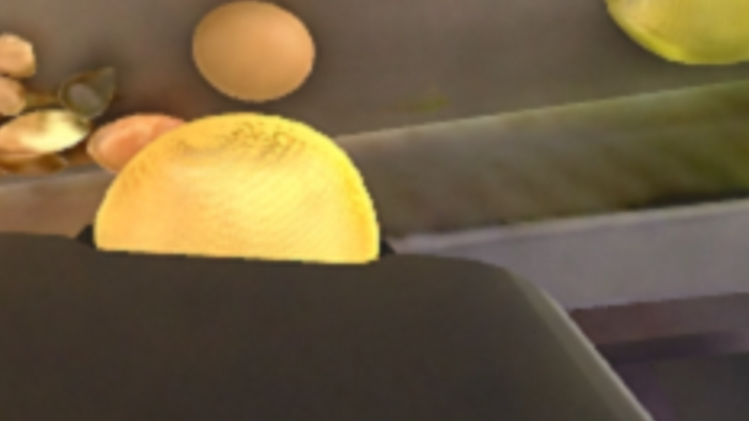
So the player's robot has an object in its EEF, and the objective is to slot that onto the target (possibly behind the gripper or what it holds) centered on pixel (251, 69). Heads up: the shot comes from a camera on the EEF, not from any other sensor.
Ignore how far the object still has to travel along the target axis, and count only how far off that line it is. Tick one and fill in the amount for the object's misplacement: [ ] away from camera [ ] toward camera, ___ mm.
Away from camera, 9.0 mm
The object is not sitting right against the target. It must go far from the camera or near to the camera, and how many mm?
Near to the camera, by 9.0 mm.
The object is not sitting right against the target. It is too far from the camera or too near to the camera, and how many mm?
Too far from the camera, by 9.0 mm.
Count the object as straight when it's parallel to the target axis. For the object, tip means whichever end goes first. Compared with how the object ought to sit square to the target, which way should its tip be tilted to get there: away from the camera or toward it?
Toward it
